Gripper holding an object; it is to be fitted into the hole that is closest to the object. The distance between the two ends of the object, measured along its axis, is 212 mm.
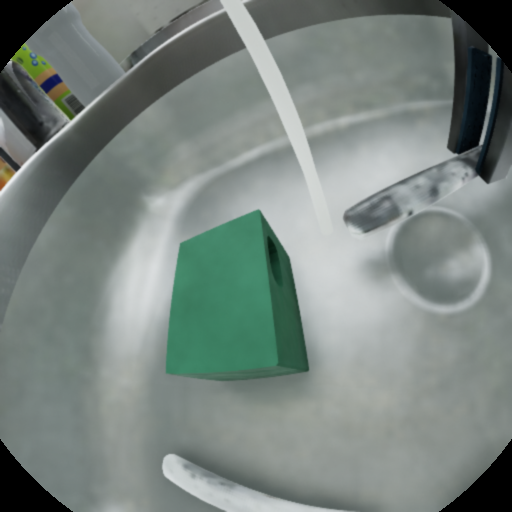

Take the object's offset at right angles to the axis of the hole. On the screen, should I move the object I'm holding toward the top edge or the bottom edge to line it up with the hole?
bottom

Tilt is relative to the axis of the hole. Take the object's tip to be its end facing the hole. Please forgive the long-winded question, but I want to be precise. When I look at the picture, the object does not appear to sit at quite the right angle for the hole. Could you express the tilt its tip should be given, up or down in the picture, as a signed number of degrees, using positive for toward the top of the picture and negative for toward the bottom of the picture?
+7°

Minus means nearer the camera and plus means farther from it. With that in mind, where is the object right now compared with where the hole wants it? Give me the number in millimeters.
+11 mm
